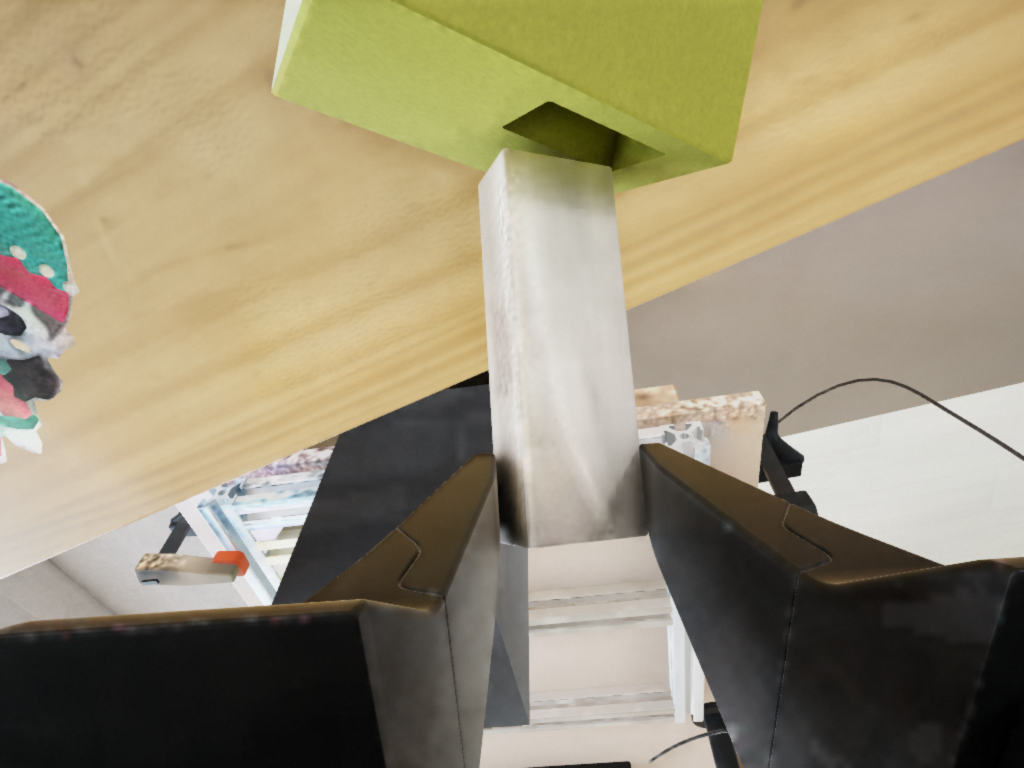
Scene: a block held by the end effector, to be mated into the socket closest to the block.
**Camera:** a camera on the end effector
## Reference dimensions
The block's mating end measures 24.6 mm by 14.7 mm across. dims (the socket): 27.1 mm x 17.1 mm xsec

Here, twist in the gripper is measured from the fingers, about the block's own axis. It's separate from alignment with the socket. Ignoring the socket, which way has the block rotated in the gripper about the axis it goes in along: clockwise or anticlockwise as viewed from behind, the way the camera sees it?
clockwise
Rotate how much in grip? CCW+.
+22°
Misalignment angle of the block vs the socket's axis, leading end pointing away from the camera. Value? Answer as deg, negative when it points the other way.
12
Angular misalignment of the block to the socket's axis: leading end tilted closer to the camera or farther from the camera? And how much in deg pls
Farther, 12°
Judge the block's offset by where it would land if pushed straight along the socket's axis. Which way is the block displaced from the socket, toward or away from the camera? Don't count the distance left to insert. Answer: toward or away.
away
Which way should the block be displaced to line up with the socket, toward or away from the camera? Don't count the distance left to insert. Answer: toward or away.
toward
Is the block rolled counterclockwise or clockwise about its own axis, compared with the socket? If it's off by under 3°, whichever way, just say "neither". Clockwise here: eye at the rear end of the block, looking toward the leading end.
Counterclockwise
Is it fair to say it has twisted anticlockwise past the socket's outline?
Yes
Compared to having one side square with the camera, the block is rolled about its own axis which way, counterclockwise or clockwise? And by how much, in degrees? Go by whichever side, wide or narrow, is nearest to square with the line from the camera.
Clockwise, 28°
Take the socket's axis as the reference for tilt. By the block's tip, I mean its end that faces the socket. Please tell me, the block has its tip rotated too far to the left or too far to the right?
Too far to the left.
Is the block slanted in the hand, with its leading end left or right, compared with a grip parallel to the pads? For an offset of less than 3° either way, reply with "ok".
ok
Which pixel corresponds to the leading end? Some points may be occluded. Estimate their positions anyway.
(543, 175)
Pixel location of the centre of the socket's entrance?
(583, 140)
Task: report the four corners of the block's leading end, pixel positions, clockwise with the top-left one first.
(502, 145), (612, 165), (578, 199), (477, 184)
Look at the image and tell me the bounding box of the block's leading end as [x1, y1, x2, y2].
[477, 145, 612, 199]
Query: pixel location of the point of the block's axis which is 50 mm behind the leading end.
(562, 410)
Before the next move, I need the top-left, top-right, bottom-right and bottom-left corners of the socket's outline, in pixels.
(501, 127), (548, 100), (666, 154), (610, 172)
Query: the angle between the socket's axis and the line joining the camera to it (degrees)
69°
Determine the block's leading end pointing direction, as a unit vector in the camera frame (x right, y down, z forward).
[-0.06, -0.98, 0.17]
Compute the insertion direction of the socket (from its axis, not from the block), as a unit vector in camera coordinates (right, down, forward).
[0.18, -0.98, -0.04]
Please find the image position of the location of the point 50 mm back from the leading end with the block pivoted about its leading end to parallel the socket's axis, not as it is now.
(501, 408)
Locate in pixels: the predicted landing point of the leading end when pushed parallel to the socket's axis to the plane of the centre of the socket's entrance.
(547, 155)
